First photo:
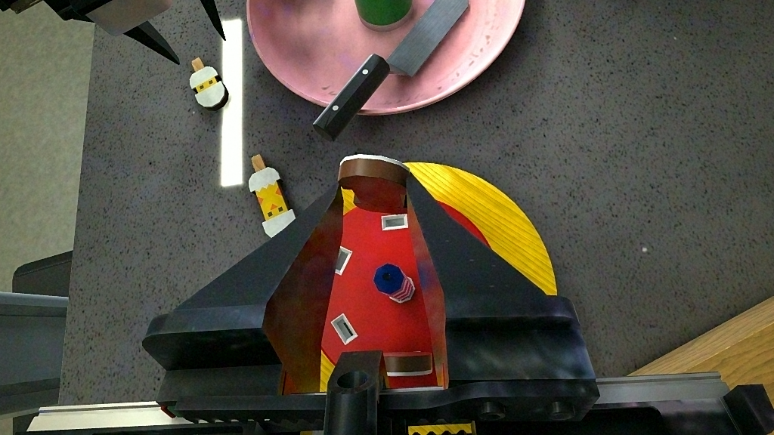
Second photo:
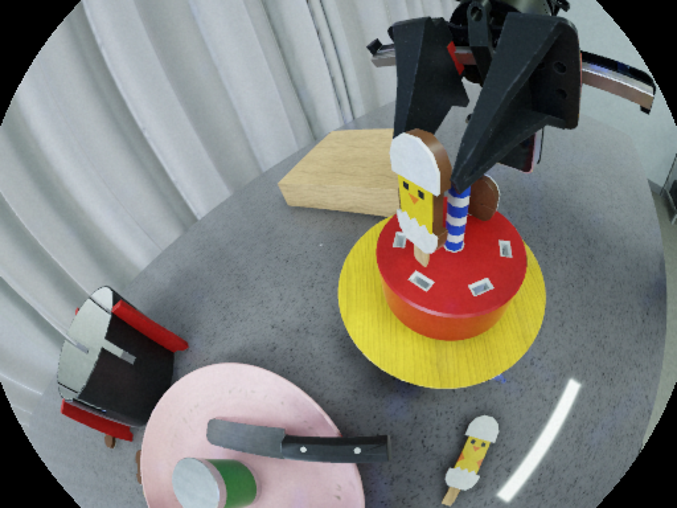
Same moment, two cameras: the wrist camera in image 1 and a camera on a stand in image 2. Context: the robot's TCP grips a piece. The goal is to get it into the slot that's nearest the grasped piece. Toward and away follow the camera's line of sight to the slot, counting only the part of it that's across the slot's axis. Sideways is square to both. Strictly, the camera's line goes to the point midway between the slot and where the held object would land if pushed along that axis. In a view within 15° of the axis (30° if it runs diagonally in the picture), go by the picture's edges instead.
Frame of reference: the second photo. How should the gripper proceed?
Roll the piece 12.3 deg counterclockwise, as seen from its top. Then push it straight in.
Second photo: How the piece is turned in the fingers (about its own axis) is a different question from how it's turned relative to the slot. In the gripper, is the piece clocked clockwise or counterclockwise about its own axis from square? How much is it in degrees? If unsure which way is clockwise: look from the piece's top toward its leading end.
clockwise, 10.4 deg
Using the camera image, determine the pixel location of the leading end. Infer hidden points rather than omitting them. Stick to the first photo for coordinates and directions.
(390, 213)
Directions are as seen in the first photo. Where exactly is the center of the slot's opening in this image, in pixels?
(394, 221)
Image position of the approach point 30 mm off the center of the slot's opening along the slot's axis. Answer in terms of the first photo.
(387, 206)
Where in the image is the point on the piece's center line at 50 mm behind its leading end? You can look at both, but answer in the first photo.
(376, 183)
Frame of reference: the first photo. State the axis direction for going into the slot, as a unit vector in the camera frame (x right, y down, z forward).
[0.13, 0.25, 0.96]
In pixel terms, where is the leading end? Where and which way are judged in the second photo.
(421, 262)
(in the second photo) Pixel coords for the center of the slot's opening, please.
(421, 280)
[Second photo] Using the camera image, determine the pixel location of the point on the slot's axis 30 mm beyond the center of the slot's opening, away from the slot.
(421, 246)
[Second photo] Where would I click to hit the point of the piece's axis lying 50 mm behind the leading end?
(420, 180)
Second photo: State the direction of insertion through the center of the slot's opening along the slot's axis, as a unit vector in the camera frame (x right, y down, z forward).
[0.25, 0.64, 0.72]
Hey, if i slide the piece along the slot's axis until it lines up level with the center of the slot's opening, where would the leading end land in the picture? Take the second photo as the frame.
(421, 281)
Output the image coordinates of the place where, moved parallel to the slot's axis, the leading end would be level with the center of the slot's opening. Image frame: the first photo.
(394, 221)
